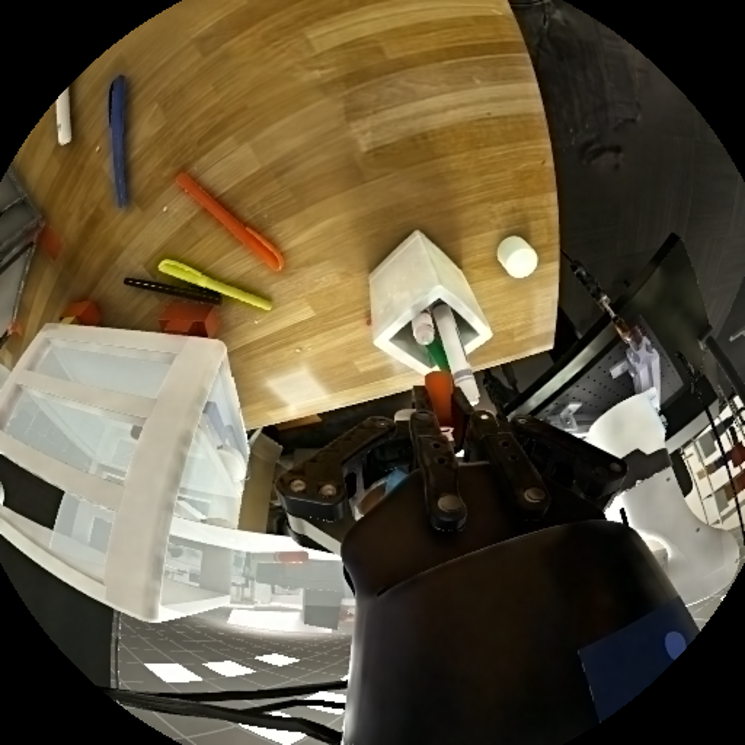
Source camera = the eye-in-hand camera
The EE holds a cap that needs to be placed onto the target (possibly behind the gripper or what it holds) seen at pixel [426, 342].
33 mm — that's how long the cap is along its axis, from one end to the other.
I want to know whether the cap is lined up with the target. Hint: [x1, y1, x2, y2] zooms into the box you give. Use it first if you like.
[350, 310, 500, 460]
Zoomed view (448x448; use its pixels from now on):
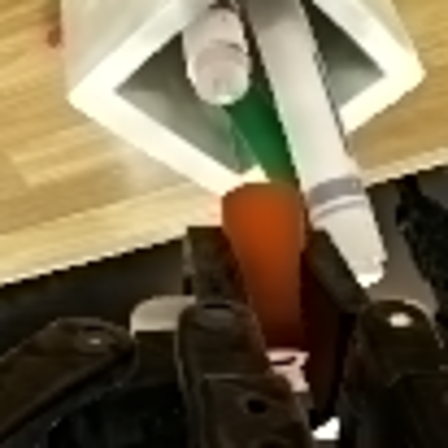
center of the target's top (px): x=225, y=98
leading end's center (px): x=260, y=198
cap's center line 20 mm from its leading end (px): x=268, y=294
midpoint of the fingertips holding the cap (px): x=256, y=271
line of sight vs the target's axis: 45°
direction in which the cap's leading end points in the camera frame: [0.02, -0.89, 0.45]
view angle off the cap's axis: 64°
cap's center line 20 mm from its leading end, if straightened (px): x=279, y=283
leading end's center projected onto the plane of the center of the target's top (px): x=238, y=103

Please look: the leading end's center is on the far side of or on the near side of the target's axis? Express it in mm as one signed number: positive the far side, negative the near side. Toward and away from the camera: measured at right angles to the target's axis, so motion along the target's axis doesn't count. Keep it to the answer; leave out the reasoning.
2

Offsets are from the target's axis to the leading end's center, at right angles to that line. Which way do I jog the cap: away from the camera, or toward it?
toward

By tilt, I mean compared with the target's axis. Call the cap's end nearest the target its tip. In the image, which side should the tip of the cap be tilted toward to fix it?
Left

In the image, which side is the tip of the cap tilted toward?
Right

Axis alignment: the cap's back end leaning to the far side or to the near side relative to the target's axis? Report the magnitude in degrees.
far side, 12°

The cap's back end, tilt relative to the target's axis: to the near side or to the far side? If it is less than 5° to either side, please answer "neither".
far side
